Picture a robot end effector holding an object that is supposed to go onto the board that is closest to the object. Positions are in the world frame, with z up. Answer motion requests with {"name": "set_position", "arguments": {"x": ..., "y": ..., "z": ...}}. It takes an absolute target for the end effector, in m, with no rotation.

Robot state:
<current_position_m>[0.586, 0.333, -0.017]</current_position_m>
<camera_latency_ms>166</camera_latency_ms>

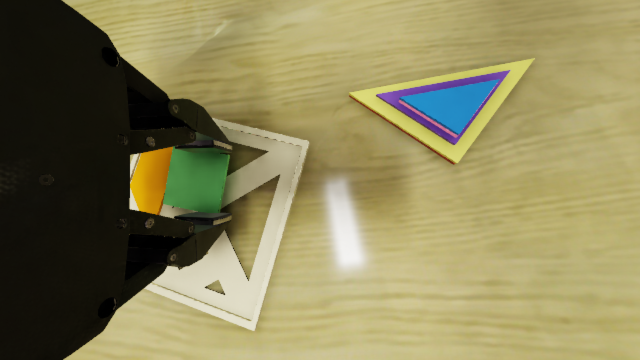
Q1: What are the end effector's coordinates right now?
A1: [0.586, 0.333, -0.017]

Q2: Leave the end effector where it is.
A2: {"name": "set_position", "arguments": {"x": 0.586, "y": 0.333, "z": -0.017}}
